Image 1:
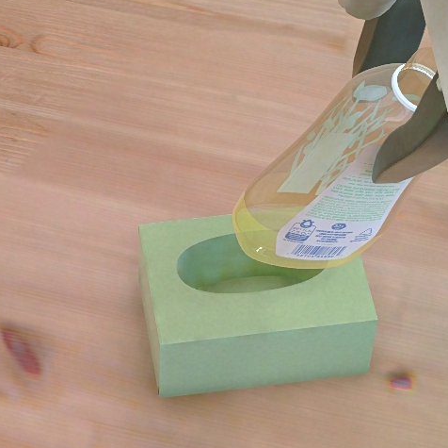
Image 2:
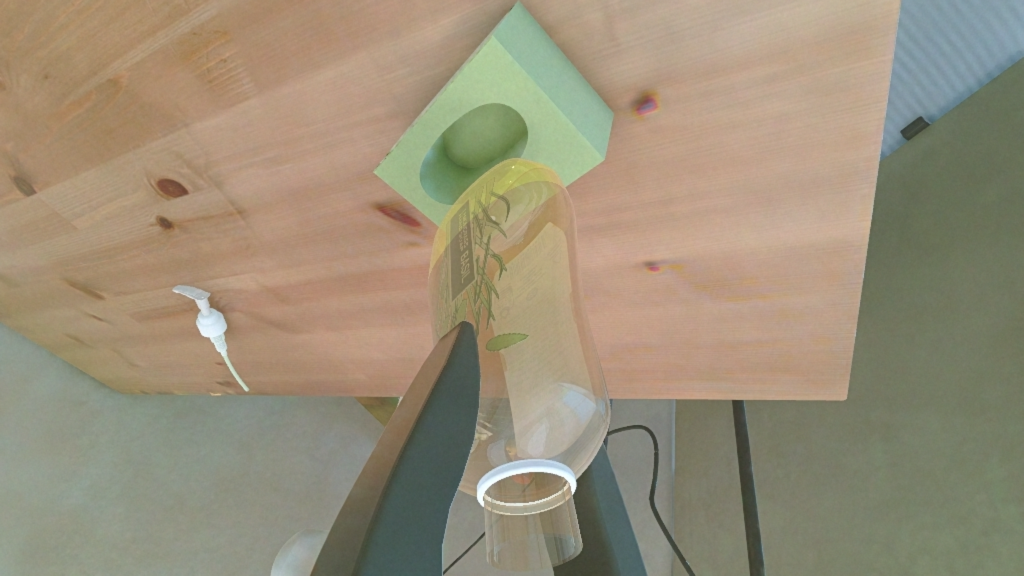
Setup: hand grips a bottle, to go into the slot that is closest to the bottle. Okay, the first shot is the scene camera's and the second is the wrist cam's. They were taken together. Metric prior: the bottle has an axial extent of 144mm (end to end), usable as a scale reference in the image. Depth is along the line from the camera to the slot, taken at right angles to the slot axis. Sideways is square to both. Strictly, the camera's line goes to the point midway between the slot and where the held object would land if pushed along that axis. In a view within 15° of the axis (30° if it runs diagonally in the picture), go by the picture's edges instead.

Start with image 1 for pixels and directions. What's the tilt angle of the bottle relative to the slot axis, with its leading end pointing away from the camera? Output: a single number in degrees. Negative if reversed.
4
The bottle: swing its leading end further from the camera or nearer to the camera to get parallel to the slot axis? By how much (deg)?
4 degrees nearer
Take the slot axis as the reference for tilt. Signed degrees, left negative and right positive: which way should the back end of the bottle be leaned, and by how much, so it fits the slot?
-20°
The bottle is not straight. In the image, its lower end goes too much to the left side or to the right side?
left
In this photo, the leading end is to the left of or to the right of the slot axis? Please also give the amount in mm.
19.1 mm right
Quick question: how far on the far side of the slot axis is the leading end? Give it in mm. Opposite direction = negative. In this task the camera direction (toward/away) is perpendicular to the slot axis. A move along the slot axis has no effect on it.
-13.7
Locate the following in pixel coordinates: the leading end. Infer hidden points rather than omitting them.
[294, 236]
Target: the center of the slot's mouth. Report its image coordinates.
[252, 261]
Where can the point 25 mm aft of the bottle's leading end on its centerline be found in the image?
[315, 210]
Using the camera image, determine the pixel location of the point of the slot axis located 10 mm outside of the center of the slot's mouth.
[253, 249]
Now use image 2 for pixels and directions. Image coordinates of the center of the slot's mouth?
[469, 159]
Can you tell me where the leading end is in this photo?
[492, 215]
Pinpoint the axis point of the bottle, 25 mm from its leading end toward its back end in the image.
[495, 246]
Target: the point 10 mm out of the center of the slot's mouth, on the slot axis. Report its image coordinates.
[463, 170]
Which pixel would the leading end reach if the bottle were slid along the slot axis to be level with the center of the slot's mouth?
[512, 168]
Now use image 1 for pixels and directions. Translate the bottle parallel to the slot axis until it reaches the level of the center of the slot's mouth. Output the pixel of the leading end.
[288, 286]
